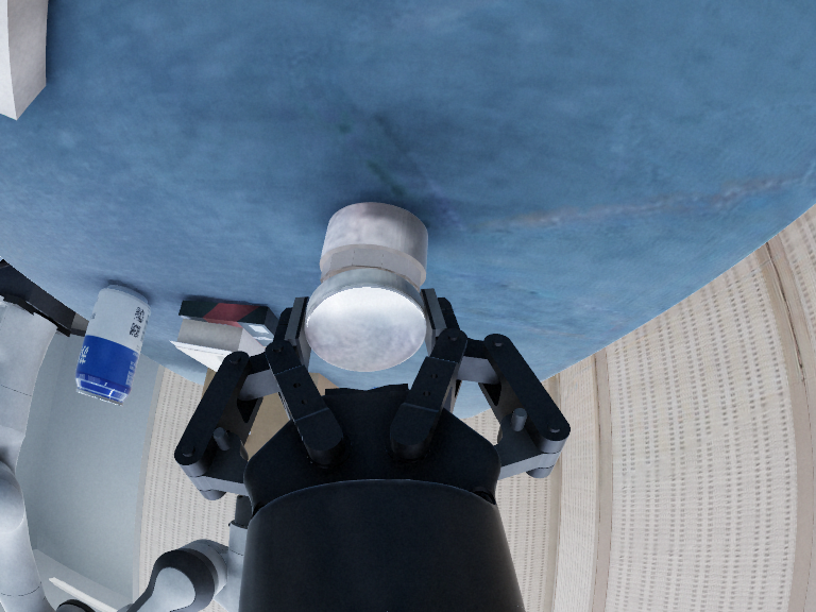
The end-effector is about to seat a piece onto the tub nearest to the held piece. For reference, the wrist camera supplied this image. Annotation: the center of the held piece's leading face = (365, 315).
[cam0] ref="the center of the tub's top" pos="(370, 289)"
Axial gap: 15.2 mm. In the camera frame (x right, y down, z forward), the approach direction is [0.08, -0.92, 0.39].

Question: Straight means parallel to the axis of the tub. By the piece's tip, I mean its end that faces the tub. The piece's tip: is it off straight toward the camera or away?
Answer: Away, by 27°.

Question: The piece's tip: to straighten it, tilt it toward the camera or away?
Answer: Toward, by 27°.

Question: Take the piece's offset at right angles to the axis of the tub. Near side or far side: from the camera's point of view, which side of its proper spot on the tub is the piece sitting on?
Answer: Near side

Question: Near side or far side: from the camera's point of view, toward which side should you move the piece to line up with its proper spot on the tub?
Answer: Far side

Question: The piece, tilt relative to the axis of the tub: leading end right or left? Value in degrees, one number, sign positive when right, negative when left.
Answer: -6

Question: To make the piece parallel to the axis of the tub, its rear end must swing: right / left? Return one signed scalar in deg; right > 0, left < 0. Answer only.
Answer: -6

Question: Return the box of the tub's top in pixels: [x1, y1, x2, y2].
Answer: [320, 265, 419, 309]

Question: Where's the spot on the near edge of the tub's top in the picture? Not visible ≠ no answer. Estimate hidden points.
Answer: (373, 265)

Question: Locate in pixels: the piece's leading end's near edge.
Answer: (368, 267)

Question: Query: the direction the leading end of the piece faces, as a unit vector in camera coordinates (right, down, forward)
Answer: [-0.10, -0.66, 0.75]

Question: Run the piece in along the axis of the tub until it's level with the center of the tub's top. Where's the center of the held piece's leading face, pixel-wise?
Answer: (369, 287)

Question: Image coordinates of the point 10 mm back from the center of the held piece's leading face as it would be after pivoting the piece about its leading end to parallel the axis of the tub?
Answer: (363, 334)
